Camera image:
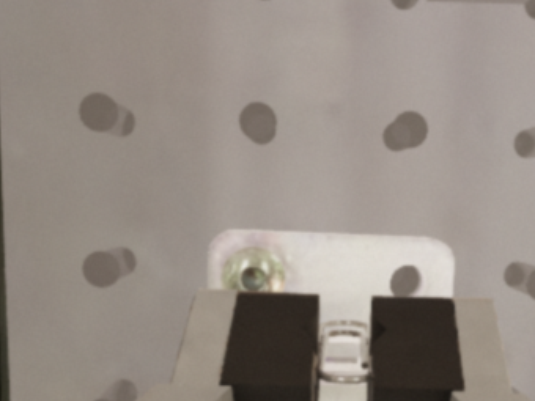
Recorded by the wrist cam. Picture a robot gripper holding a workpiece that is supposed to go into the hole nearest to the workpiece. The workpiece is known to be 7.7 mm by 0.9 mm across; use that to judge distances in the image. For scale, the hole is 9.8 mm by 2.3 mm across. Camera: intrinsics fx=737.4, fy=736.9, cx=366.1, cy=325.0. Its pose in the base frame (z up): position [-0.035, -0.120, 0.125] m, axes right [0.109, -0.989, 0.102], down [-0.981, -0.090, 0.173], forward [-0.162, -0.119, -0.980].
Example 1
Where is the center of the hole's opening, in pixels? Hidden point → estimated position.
x=330, y=364
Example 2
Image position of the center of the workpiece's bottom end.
x=345, y=322
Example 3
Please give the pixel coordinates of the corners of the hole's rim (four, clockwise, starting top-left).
x=300, y=356, x=361, y=357, x=361, y=371, x=299, y=370
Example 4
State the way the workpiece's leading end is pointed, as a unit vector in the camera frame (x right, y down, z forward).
[-0.02, -0.18, 0.98]
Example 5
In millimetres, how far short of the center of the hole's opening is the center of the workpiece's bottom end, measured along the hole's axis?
Unclear when looking along the axis: about 0 to 12 mm. A look from the side would settle it.
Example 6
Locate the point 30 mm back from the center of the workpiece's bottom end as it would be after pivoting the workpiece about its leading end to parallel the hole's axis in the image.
x=365, y=367
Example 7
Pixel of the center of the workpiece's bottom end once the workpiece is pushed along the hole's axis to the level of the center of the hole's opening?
x=343, y=319
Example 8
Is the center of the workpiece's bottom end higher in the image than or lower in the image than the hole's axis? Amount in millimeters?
Higher, 7.2 mm
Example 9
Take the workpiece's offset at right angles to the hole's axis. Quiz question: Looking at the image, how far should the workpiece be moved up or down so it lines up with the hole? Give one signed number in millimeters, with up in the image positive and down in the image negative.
-7.2 mm
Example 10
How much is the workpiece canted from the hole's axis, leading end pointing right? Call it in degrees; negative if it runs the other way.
+5
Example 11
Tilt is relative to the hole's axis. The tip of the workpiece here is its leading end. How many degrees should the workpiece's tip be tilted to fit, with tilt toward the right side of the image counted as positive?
-5°
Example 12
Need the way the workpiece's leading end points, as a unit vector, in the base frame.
[0.02, -0.08, -1.00]
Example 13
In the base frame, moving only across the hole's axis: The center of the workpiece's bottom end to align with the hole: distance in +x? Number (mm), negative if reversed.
-7.4
